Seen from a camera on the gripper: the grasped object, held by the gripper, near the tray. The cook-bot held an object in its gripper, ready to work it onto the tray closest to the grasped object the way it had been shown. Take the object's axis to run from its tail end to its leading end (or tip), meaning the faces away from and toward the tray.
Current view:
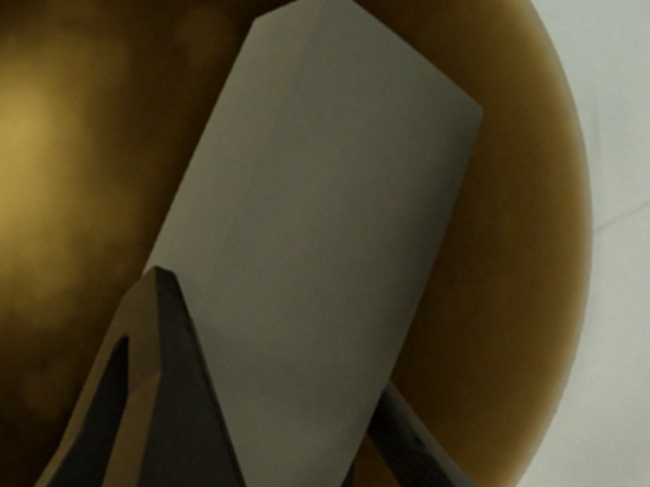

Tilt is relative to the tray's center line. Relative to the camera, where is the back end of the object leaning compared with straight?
Away from the camera
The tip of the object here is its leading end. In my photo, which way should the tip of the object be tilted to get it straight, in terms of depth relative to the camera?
Away from the camera
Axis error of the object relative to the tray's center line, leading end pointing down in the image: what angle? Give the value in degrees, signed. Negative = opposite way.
0
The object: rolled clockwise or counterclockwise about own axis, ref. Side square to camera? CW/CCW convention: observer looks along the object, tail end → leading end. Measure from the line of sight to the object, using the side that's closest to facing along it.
clockwise
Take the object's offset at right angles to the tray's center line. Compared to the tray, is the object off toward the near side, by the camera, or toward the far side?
Toward the near side, 1.5 mm.
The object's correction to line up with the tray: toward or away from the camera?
Away
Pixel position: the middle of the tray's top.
(248, 271)
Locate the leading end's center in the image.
(257, 252)
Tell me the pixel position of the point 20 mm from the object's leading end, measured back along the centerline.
(305, 263)
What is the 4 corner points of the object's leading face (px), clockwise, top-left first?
(259, 9), (401, 117), (255, 472), (71, 424)
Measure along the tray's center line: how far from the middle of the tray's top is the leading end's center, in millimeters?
5.7 mm
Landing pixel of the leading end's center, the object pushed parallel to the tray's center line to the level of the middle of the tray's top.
(248, 250)
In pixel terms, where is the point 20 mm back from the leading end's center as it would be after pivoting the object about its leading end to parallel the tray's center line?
(296, 261)
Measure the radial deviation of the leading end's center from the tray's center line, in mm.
5.2
